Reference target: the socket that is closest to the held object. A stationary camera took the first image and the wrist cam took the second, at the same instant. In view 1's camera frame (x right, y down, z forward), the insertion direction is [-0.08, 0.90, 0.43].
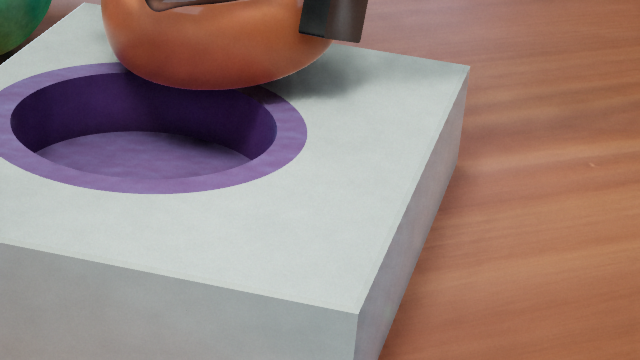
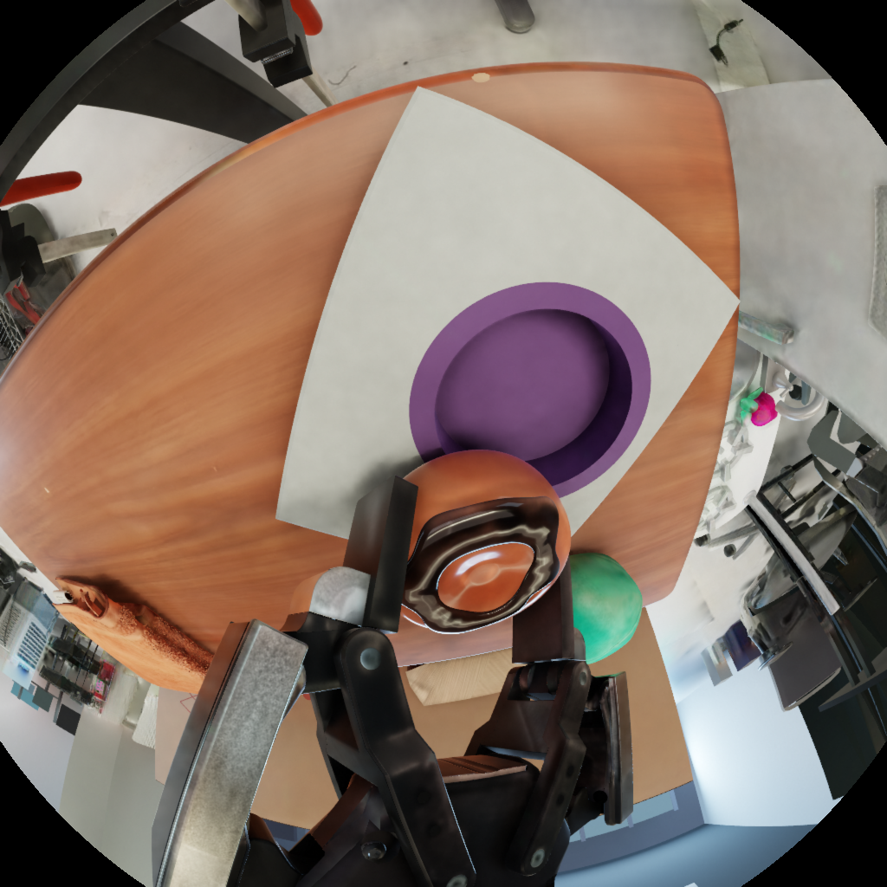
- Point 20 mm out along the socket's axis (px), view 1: [147, 41]
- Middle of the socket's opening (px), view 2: [540, 412]
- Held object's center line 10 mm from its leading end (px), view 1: [222, 2]
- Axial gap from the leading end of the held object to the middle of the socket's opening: 0.76 cm
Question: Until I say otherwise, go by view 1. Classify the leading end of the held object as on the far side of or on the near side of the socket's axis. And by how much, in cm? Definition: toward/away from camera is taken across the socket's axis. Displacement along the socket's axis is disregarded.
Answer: 3.95 cm to the far side
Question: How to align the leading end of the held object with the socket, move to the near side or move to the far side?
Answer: Near side
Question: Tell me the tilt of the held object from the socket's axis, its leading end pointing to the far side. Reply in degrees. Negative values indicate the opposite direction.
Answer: 8
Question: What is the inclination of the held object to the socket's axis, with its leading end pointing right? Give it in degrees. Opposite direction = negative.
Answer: 9
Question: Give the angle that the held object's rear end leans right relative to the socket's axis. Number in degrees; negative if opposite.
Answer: -9
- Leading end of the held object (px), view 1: [226, 37]
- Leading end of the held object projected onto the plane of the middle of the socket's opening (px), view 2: [459, 508]
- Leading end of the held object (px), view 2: [462, 524]
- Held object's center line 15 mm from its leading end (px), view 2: [475, 556]
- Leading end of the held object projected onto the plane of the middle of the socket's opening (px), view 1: [224, 64]
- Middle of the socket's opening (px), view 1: [145, 121]
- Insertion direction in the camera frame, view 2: [-0.07, -0.57, 0.82]
